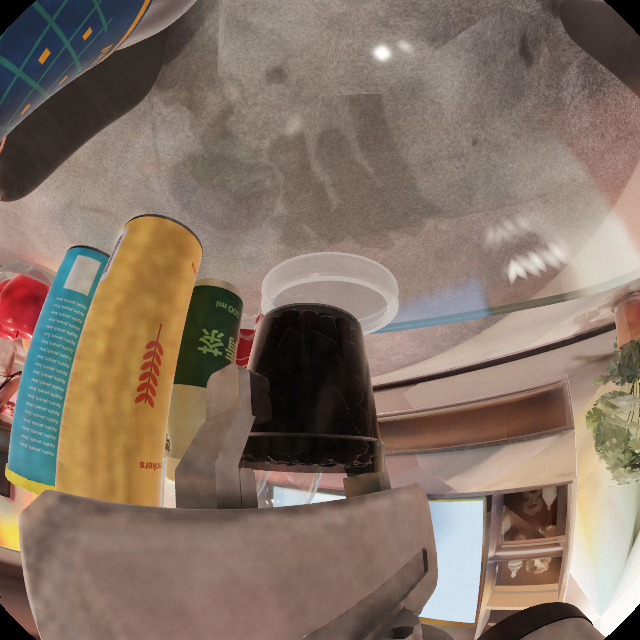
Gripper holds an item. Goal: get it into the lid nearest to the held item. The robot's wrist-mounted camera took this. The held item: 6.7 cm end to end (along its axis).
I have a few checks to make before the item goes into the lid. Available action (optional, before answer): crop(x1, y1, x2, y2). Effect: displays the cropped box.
crop(170, 180, 460, 470)
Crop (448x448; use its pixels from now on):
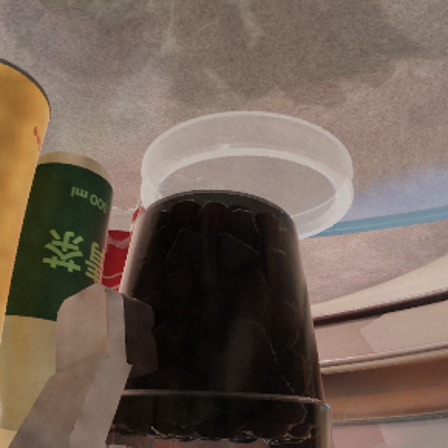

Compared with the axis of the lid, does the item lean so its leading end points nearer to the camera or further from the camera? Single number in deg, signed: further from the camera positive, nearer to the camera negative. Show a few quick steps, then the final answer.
If it were straight, the item would be seen about 66° from end-on
It's seen about 62° from end-on
Its rear end leans 66 - 62 = 4° nearer to the camera, so its leading end points further from the camera
Answer: 4

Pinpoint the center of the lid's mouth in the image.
(246, 206)

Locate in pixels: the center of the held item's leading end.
(216, 231)

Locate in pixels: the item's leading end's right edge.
(296, 233)

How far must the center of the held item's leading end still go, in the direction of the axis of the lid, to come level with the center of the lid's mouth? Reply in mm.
9.1 mm

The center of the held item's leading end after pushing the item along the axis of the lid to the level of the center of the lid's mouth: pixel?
(217, 206)
